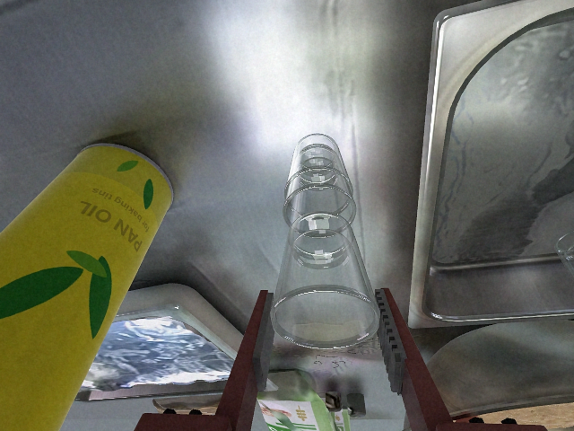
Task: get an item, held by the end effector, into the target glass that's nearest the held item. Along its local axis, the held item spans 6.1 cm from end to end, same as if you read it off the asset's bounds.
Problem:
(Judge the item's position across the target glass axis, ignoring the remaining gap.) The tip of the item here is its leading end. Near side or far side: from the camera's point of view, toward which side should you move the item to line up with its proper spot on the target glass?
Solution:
Far side
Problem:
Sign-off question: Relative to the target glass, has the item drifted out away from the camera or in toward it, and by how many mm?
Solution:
In toward the camera, 8 mm
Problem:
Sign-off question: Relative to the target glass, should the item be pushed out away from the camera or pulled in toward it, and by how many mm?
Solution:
Out away from the camera, 8 mm
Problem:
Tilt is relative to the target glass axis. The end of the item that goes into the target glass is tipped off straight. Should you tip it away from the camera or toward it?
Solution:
toward
